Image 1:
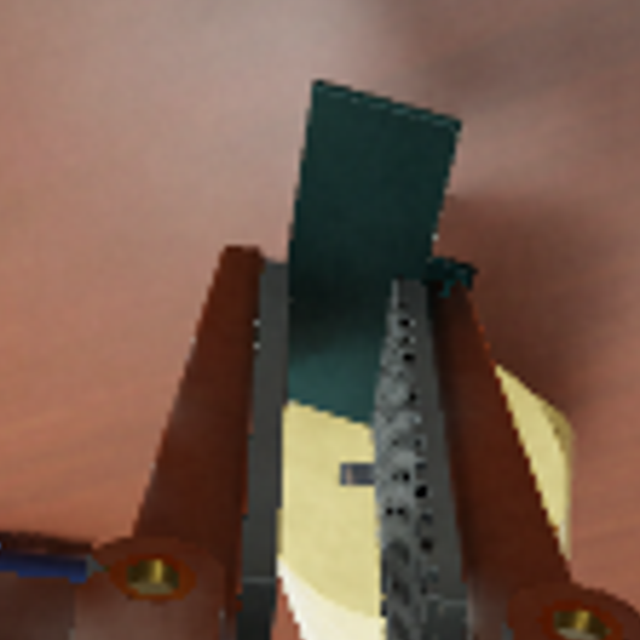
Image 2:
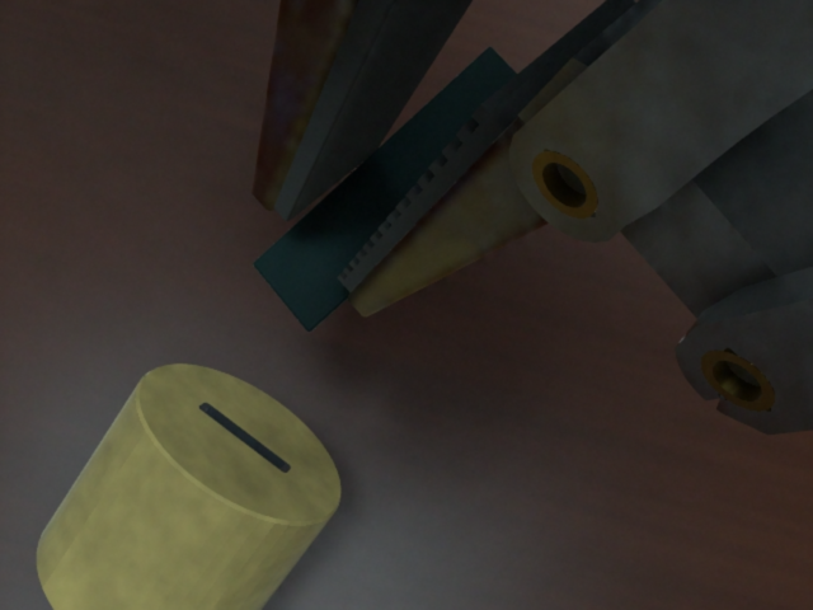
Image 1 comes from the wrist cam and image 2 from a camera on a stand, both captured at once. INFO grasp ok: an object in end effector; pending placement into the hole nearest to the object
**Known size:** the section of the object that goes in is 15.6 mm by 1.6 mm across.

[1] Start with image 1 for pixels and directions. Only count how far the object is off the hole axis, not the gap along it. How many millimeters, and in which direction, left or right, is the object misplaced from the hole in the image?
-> 8.7 mm, left
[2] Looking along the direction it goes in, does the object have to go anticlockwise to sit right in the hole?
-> Yes
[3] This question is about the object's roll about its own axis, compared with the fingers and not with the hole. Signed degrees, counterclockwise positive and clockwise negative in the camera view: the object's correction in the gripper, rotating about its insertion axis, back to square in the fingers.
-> 14°
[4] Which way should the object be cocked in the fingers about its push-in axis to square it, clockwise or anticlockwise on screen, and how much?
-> anticlockwise, 14°
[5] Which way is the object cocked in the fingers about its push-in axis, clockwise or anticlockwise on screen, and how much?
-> clockwise, 14°
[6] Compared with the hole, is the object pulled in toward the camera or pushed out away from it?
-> Pulled in
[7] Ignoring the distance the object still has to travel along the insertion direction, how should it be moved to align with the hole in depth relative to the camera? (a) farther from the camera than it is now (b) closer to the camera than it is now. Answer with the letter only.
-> a
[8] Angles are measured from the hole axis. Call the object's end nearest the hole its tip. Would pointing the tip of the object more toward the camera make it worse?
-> Yes
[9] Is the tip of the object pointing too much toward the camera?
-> Yes
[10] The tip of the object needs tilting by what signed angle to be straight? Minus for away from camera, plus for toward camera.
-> -6°
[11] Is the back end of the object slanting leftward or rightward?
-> It slants rightward.
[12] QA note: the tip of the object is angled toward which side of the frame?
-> Left
